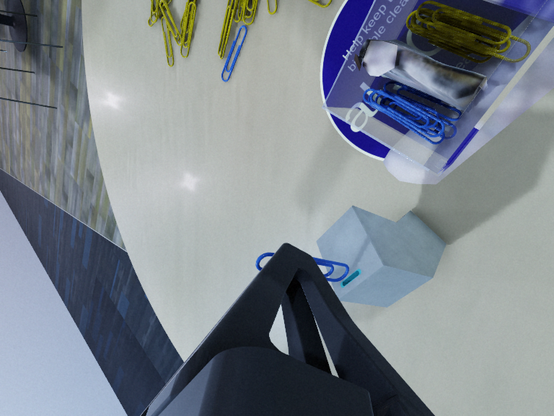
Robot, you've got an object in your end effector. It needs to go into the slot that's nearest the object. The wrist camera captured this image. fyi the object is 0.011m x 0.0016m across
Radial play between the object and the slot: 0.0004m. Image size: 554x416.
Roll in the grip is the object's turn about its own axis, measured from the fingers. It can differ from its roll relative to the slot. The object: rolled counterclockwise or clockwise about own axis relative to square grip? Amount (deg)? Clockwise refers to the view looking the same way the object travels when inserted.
Counterclockwise, 14°

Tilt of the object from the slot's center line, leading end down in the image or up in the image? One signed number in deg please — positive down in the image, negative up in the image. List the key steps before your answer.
Leading end at (346, 274)
50 mm back along its center line: (258, 258)
If it were straight, that would be at (258, 255)
The difference has a component of 3.5 px down in the image
At about 2.59 px/mm, that's 3.5 / 2.59 = 1.4 mm
Its back end leans asin(1.4 / 50) = 2° that way, so its leading end points up in the image
Answer: -2

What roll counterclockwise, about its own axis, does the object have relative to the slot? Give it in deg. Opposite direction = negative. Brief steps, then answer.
Across its leading end, its midline runs from (343, 279) to (350, 268)
Matched to the slot, that would run from (342, 278) to (352, 269)
So it's rolled about 17° counterclockwise
Answer: 17

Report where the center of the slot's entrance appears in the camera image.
(350, 278)

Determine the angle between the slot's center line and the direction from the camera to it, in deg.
42°

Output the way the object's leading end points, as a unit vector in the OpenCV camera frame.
[0.82, 0.24, 0.52]

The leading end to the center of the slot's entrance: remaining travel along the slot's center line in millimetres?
2.0 mm

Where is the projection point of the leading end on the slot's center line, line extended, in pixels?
(347, 277)

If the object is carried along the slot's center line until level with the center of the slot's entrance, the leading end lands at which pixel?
(349, 274)
